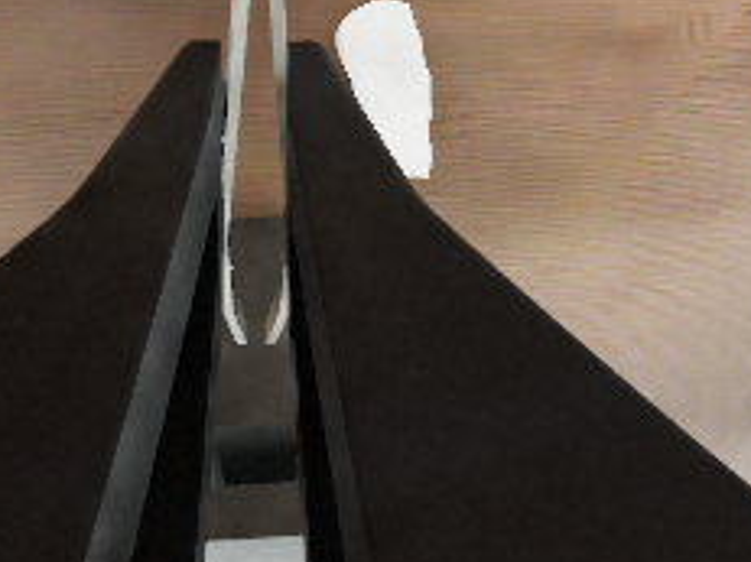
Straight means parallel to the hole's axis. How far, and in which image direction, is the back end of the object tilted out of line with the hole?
3° to the right
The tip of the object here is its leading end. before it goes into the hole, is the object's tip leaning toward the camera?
no
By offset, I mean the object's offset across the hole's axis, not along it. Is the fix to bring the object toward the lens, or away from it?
Toward the lens, 1 mm.
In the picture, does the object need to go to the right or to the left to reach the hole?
It needs to go to the left.
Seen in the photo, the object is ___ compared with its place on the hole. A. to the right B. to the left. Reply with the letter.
A
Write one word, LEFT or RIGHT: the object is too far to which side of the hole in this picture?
RIGHT
